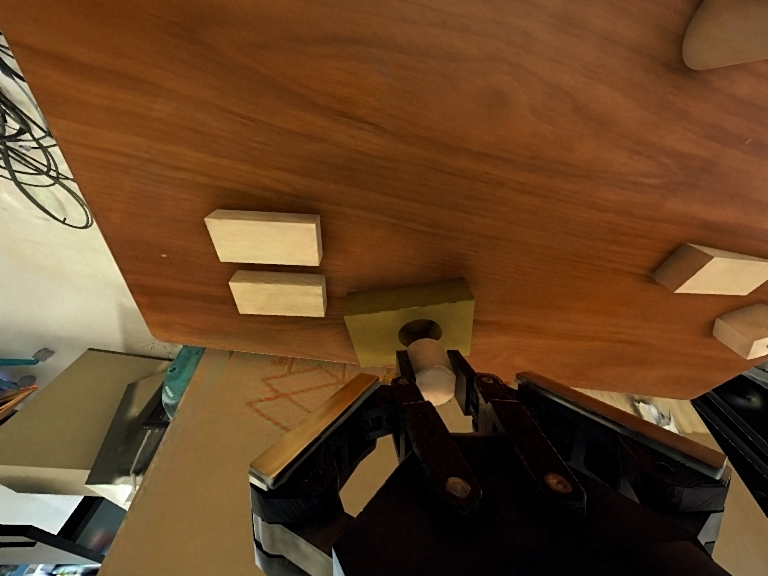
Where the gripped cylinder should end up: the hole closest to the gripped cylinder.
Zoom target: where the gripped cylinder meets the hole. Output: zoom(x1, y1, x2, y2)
zoom(330, 290, 470, 430)
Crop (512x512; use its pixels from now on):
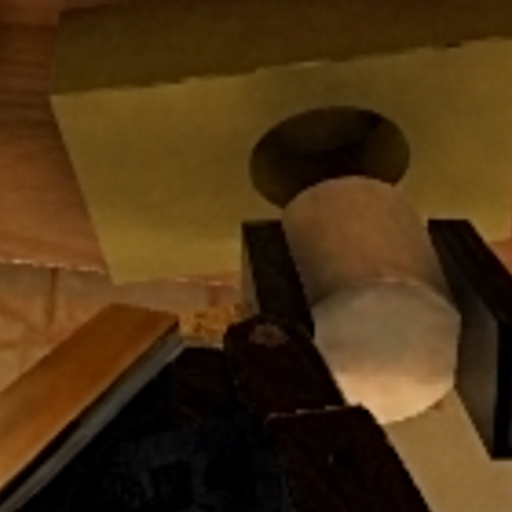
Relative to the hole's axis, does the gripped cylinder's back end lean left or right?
Right
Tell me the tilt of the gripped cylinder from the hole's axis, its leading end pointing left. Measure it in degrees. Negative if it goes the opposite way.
3
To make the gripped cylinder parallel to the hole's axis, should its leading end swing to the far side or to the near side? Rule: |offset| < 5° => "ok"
Near side
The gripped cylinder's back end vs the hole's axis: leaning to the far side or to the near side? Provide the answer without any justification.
Near side
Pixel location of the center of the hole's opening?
[329, 163]
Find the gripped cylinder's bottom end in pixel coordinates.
[347, 241]
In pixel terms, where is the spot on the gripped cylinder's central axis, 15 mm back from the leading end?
[362, 295]
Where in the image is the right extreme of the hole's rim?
[410, 150]
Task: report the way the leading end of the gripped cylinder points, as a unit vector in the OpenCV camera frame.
[-0.03, -0.36, 0.93]
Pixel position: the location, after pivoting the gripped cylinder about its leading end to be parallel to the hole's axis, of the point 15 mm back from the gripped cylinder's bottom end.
[360, 313]
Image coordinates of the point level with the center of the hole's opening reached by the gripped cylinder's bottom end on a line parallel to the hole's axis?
[334, 173]
